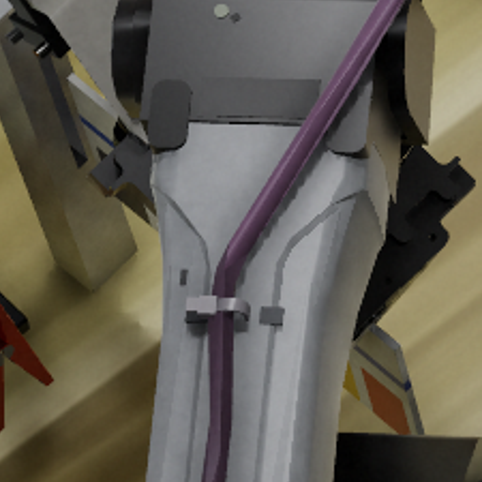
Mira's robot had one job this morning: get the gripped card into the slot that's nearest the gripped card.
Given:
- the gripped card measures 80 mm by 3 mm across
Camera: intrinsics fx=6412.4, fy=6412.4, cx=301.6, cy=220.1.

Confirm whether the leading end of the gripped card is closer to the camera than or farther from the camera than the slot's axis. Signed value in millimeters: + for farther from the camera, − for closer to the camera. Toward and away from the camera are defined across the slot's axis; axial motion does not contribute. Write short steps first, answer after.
Leading end at (88, 131), slot at (62, 108)
Gap along the axis ≈ 6.1 mm
Pushed straight in, it lands at (76, 120)
Its miss has a component of 18.7 px farther from the camera
Scale that way ≈ 1.34 px/mm
Offset = 18.7 / 1.34 = 14.0 mm
Answer: +14.0
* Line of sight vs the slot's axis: 63°
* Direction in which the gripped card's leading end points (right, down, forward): [-0.71, -0.58, 0.40]
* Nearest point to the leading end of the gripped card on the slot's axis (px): (75, 118)
